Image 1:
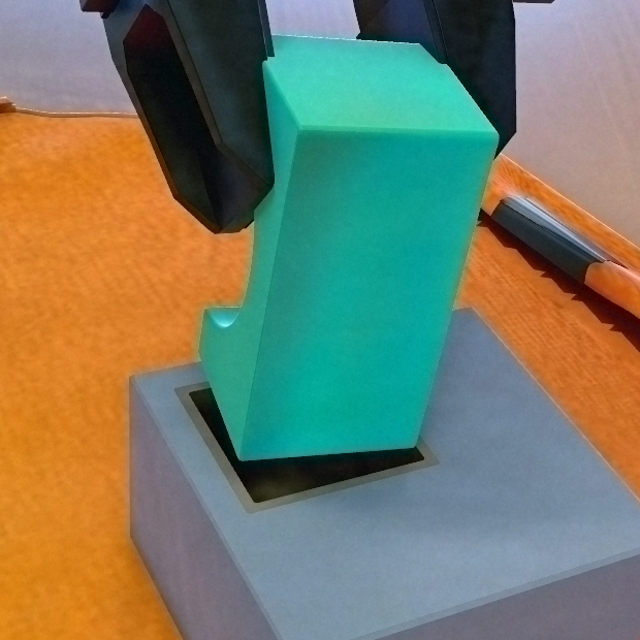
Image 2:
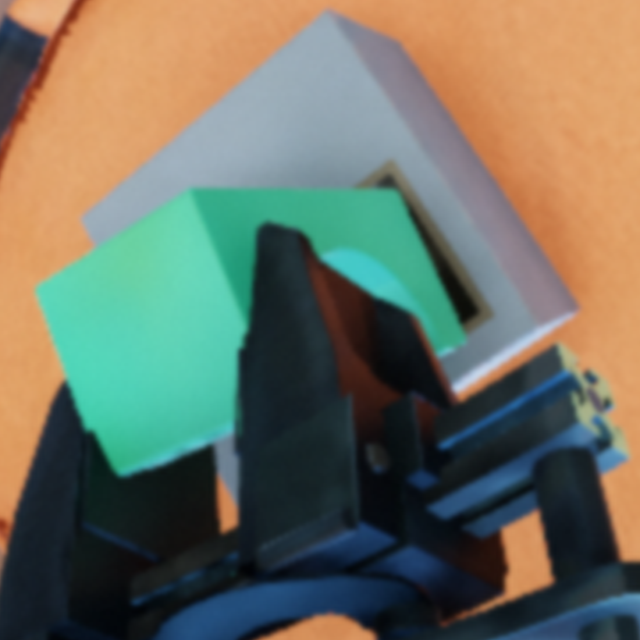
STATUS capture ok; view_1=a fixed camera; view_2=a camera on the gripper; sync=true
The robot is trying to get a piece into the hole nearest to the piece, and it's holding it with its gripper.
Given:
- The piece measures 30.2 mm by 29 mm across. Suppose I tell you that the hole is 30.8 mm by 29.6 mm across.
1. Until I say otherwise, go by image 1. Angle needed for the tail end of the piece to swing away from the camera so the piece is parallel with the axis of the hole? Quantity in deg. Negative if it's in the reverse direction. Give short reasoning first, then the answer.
If it were straight, the piece would be seen about 51° from end-on
It's seen about 52° from end-on
Its tail end leans 52 - 51 = 1° away from the camera, so its leading end points toward the camera
Answer: -1
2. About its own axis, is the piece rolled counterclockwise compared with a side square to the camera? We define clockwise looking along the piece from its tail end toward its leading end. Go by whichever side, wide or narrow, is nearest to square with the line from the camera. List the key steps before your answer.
Across its leading end, its midline runs from [217, 406] to [387, 396]
Square to the camera, that would run from [215, 382] to [392, 418]
So it's rolled about 24° counterclockwise
Answer: yes
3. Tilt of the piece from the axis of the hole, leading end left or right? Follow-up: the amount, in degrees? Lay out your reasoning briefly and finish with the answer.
Leading end at [304, 401]
50 mm back along its center line: [358, 142]
If it were straight, that would be at [328, 140]
The difference has a component of 30.0 px right
At about 6.78 px/mm, that's 30.0 / 6.78 = 4.4 mm
Its tail end leans asin(4.4 / 50) = 5° that way, so its leading end points left
Answer: left, 5°
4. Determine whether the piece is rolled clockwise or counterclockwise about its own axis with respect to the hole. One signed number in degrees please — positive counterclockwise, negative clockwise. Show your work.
Across its leading end, its midline runs from [217, 406] to [387, 396]
Matched to the hole, that would run from [220, 413] to [383, 389]
So it's rolled about 8° clockwise
Answer: -8
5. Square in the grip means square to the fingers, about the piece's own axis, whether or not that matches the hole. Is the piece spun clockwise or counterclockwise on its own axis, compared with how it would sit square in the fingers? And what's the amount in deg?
clockwise, 6°
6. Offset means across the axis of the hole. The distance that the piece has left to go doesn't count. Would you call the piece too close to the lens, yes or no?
No
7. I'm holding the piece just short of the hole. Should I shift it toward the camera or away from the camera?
I should shift it toward the camera.
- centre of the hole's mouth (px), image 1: [305, 425]
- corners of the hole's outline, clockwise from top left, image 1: [187, 392], [350, 357], [425, 459], [254, 503]
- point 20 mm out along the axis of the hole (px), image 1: [314, 331]
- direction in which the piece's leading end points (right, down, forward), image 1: [-0.25, 0.78, 0.58]
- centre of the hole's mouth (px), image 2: [366, 290]
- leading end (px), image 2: [362, 302]
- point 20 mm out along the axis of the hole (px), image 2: [320, 297]
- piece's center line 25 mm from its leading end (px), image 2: [288, 316]
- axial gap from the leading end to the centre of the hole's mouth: 3.9 mm
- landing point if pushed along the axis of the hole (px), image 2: [370, 300]
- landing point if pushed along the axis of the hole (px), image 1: [303, 418]
